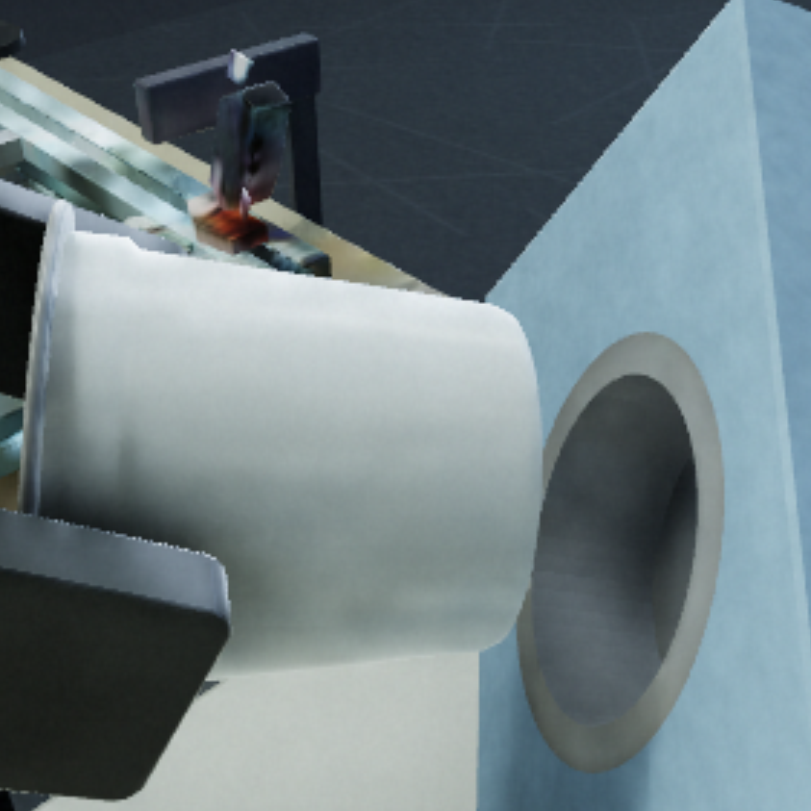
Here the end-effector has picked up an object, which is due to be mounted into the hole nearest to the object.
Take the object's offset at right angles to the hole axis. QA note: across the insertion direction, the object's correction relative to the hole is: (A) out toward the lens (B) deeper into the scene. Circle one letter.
B
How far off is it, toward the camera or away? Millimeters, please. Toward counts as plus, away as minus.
+4 mm
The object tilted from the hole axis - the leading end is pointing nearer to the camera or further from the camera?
Nearer
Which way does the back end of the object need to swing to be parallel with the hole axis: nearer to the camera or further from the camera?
Nearer
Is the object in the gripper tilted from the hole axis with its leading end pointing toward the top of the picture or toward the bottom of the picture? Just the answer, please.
Up
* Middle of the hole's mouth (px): [605, 545]
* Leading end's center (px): [495, 476]
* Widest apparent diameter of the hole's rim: 355 px
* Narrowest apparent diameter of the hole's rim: 158 px
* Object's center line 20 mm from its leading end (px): [304, 471]
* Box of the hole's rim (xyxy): [531, 373, 697, 726]
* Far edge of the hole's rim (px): [536, 531]
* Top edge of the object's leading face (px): [502, 306]
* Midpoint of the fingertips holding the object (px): [191, 492]
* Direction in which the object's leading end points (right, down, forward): [0.95, 0.05, 0.31]
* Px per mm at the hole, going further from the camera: 3.9
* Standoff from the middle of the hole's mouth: 16 mm
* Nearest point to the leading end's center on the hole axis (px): [475, 525]
